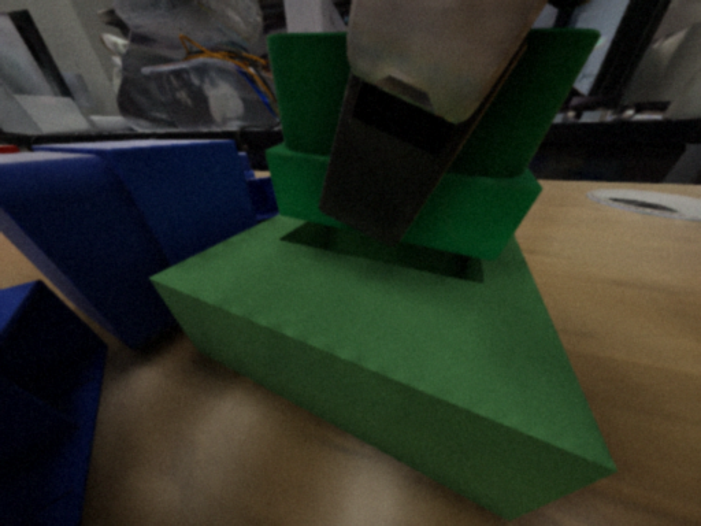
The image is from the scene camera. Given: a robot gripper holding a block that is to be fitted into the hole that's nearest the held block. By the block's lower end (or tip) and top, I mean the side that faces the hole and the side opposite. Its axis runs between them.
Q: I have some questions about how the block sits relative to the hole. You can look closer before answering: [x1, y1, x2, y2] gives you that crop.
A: [210, 0, 580, 370]
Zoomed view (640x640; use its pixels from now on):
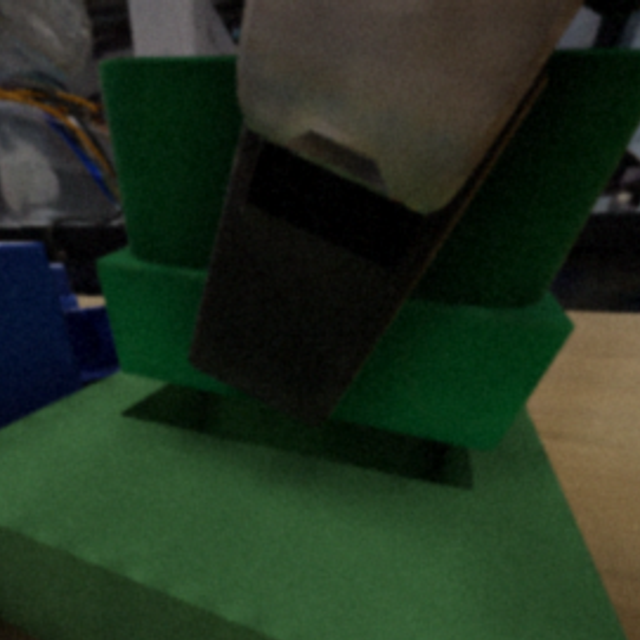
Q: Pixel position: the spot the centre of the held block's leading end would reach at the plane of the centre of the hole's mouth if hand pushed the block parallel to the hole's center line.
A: (301, 410)
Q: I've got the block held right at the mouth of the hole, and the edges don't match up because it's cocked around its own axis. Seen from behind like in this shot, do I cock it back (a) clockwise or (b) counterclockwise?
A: a
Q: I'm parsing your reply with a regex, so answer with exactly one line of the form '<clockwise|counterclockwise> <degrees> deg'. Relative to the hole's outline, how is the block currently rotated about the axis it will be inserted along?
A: counterclockwise 5 deg
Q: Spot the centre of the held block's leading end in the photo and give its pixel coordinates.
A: (304, 364)
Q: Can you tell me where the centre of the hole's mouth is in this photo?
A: (292, 407)
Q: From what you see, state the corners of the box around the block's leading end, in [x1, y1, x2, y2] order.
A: [119, 310, 495, 454]
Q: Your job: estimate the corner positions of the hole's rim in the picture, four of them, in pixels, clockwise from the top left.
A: (117, 414), (199, 364), (463, 400), (474, 492)
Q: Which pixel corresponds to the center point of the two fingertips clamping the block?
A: (289, 328)
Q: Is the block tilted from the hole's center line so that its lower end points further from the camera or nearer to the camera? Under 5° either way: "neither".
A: further
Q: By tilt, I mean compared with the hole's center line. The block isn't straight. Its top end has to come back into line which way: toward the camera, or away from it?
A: away
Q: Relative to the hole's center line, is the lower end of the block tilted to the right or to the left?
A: left
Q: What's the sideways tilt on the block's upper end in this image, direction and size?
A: Right, 4°
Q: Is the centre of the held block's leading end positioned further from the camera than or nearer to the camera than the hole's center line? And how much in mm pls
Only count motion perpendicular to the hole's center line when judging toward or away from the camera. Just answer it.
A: nearer, 0.9 mm
